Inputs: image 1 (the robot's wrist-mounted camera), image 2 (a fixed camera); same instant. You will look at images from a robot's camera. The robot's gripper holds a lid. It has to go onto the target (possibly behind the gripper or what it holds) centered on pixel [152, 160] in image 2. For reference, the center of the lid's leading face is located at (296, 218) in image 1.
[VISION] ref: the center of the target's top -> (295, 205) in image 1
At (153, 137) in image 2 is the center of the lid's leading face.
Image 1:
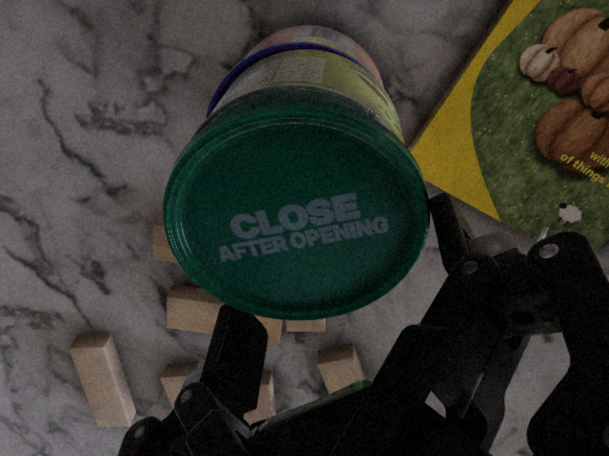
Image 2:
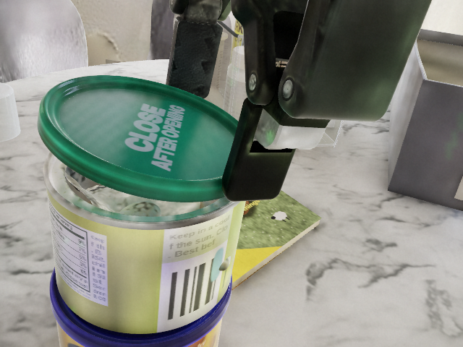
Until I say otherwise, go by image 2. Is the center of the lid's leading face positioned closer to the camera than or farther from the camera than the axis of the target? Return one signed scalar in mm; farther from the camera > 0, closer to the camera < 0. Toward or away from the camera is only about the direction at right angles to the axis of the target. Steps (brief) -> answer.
Image 2: leading end at (153, 137), target at (152, 160)
Image 1: leading end at (296, 218), target at (295, 205)
Let g be the gap along the axis, d the offset away from image 2's camera, and s the offset to the right in image 2
s ≈ 0.1 mm
In image 2 it looks 9.8 mm out along the axis: 0.87 g + 0.5 d = 9.8
In image 1 it looks 1.2 mm across the axis (right is positive): 0.86 d + 0.52 s = 1.2
Solving: g = 10.5 mm, d = 1.3 mm
Final answer: 1.3
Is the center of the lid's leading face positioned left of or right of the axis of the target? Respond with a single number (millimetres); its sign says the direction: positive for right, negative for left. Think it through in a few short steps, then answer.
Leading end at (153, 137), target at (152, 160)
Gap along the axis ≈ 10.5 mm
Pushed straight on, it lands at (152, 159)
Its miss has a component of 0.2 px right
Scale that way ≈ 2.41 px/mm
Offset = 0.2 / 2.41 = 0.1 mm
Final answer: 0.1
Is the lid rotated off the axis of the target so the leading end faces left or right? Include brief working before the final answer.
Leading end at (153, 137)
10 mm back along its center line: (158, 115)
If it were straight, that would be at (153, 114)
The difference has a component of 5.0 px right
At about 2.54 px/mm, that's 5.0 / 2.54 = 2.0 mm
Its rear end leans asin(2.0 / 10) = 12° that way, so its leading end points left
Final answer: Left
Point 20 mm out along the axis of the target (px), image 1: (290, 232)
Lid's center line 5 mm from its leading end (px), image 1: (296, 227)
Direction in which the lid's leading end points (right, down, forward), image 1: [0.01, -0.62, 0.78]
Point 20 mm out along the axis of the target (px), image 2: (153, 117)
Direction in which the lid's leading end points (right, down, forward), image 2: [-0.31, 0.82, 0.48]
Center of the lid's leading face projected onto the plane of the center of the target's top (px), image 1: (298, 204)
